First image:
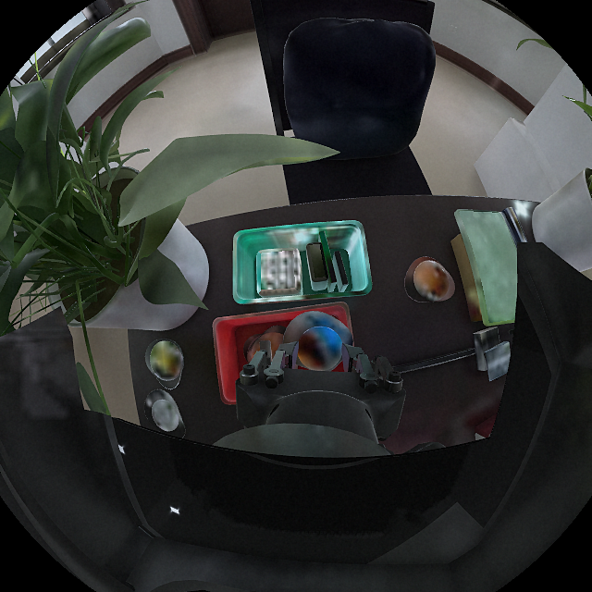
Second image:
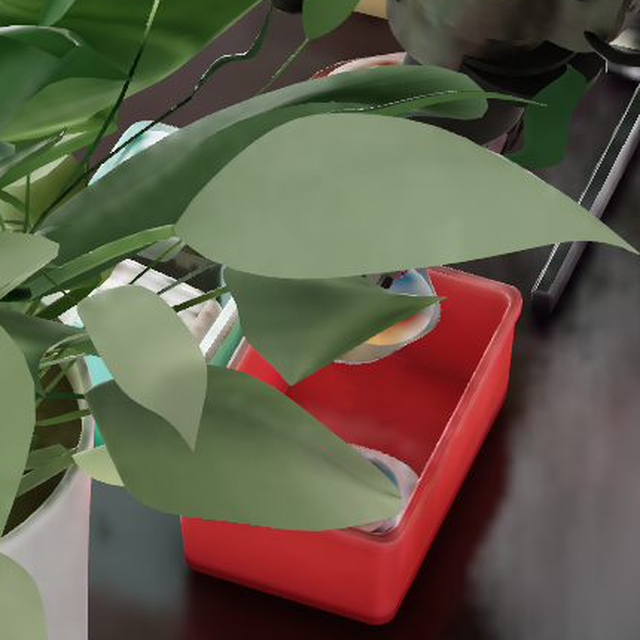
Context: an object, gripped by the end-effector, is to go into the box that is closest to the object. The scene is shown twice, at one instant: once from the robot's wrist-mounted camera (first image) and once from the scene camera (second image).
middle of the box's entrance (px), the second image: (348, 380)
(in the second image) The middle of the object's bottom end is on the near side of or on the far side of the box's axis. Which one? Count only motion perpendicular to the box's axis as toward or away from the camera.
far side
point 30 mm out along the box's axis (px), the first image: (278, 358)
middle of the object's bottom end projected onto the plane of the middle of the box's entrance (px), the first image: (317, 341)
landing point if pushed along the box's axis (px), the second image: (359, 310)
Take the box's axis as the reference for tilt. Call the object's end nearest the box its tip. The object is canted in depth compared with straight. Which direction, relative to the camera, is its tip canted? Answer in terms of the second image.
Away from the camera
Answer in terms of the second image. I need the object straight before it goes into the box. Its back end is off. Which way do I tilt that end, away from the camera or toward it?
Away from the camera.
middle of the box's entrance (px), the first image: (282, 356)
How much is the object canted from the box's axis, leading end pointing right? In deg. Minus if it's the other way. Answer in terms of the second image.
-6
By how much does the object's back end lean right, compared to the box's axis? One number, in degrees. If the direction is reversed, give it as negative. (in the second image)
6
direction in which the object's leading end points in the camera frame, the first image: [0.09, 0.05, 0.99]
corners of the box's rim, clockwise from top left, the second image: (310, 232), (516, 291), (388, 537), (174, 472)
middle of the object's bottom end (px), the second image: (359, 298)
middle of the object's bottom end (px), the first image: (318, 341)
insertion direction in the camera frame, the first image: [0.08, 0.18, 0.98]
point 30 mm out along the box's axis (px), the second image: (348, 327)
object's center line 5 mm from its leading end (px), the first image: (318, 342)
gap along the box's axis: 6.9 mm
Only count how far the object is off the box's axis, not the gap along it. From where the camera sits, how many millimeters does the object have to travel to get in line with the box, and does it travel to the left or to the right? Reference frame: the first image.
35.7 mm, to the left
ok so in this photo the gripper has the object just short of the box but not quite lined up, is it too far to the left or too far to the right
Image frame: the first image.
too far to the right
